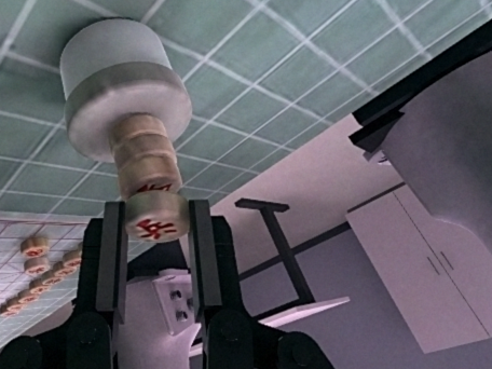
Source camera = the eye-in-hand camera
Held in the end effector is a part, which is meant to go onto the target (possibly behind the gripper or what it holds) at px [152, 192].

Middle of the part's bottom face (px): (157, 205)
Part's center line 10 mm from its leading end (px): (157, 229)
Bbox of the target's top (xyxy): [122, 176, 182, 207]
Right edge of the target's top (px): (182, 183)
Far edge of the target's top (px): (156, 204)
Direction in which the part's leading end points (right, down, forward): [-0.01, -0.80, 0.60]
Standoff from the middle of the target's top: 7 mm
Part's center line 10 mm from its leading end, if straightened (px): (164, 229)

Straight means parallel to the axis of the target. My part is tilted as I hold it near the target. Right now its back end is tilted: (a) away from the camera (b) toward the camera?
b

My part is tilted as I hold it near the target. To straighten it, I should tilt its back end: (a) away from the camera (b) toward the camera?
a

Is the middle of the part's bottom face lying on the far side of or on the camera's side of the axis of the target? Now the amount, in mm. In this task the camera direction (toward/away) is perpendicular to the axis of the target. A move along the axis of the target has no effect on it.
Camera's side, 2 mm

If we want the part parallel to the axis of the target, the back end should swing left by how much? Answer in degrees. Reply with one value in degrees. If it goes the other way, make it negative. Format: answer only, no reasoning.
-13.6
